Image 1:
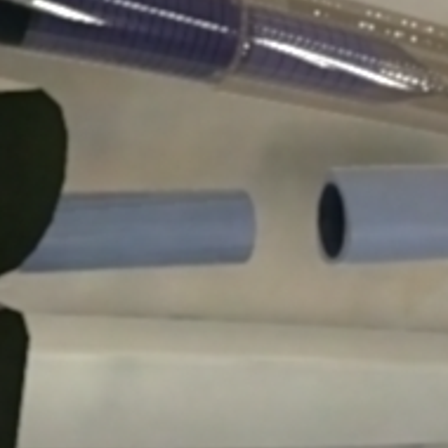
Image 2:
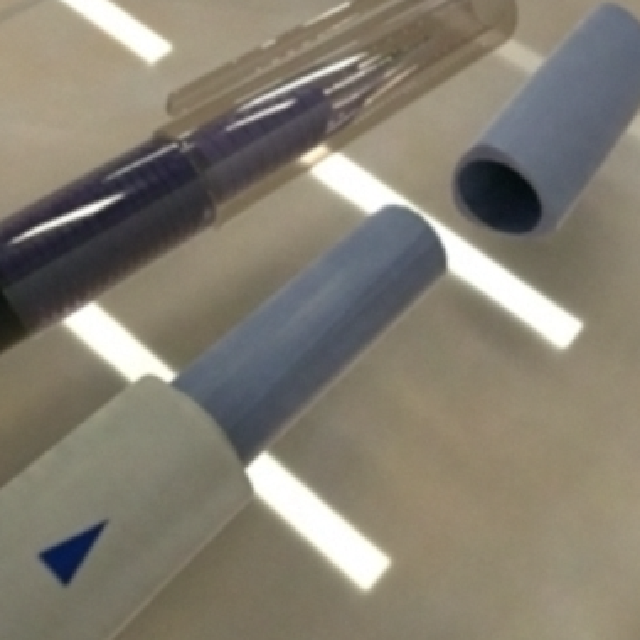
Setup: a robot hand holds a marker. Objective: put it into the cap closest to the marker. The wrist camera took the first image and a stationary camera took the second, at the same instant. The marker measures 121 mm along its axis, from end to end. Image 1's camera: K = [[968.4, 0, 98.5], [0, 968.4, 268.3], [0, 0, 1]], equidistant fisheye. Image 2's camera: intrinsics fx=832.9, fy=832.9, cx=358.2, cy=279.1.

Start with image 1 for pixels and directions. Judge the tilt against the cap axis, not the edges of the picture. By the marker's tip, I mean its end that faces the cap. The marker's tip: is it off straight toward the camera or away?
Away, by 7°.

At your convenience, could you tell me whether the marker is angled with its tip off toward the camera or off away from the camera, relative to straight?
Away

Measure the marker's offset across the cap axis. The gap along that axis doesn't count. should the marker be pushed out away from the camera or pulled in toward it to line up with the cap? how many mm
pushed out away from the camera, 4.8 mm
